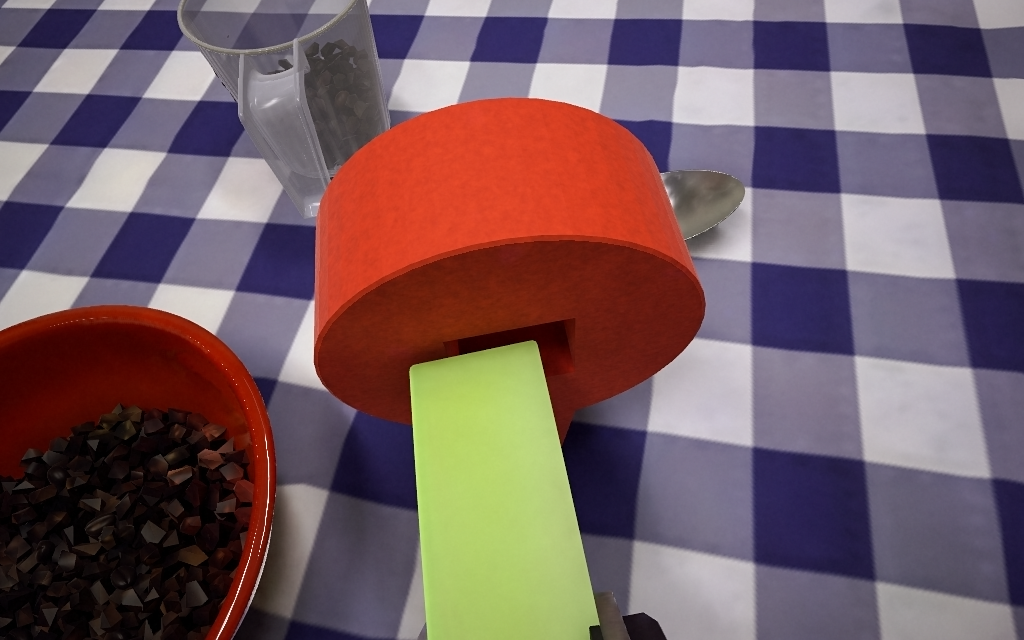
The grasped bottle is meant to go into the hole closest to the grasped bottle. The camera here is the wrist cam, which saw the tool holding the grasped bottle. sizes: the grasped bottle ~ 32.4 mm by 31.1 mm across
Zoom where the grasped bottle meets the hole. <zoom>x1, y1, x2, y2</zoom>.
<zoom>250, 170, 720, 640</zoom>
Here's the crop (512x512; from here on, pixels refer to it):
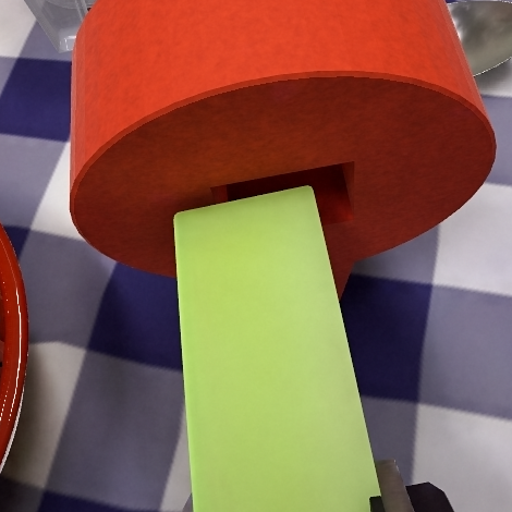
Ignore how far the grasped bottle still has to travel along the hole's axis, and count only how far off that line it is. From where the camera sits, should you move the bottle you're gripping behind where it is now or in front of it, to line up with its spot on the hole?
In front
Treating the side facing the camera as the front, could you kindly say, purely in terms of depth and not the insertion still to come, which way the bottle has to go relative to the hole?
Toward the front
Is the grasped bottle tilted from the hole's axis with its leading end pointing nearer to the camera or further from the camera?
Further
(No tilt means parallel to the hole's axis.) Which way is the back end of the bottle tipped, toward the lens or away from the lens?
Toward the lens
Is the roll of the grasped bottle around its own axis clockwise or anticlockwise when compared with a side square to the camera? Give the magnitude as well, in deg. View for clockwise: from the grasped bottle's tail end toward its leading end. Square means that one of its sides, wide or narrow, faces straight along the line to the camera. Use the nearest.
Anticlockwise, 5°
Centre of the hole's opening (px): (288, 204)
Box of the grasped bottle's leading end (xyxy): [175, 180, 319, 265]
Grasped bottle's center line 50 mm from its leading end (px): (285, 439)
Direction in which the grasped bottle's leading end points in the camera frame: [-0.16, -0.80, 0.58]
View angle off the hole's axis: 64°
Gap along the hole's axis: 3.1 mm
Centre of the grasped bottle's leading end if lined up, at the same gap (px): (290, 216)
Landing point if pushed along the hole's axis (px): (251, 215)
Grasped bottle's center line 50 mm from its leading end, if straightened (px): (283, 444)
